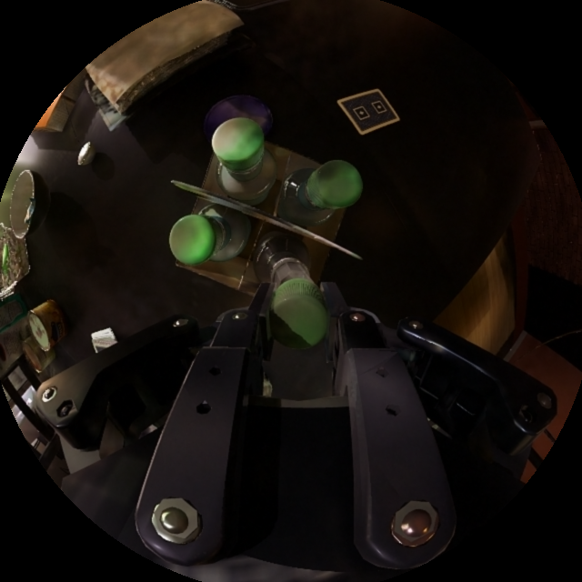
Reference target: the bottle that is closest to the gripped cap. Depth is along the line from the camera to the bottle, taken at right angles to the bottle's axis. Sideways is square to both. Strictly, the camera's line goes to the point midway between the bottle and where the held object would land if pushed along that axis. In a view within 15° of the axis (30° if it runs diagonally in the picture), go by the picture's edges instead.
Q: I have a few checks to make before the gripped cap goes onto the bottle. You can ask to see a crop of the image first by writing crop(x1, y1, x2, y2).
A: crop(250, 240, 350, 340)
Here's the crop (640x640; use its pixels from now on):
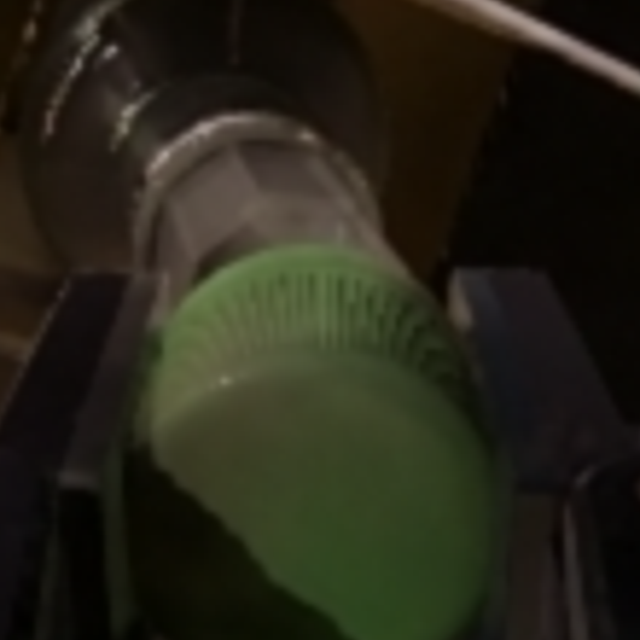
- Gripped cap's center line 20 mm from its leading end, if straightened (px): (365,517)
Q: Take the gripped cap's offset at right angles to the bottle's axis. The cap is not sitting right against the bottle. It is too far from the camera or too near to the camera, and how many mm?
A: Too far from the camera, by 4.0 mm.
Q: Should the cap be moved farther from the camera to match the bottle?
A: No
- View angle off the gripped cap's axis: 23.2°
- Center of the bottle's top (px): (291,310)
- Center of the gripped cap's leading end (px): (311,398)
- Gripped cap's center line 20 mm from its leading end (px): (311,523)
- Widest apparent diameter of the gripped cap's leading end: 323 px
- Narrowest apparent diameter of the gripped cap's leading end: 295 px
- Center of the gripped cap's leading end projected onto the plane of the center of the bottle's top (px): (292,359)
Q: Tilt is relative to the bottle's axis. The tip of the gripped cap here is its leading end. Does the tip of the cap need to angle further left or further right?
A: Further left
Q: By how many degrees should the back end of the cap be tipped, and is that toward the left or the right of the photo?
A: 9.4°, toward the right.
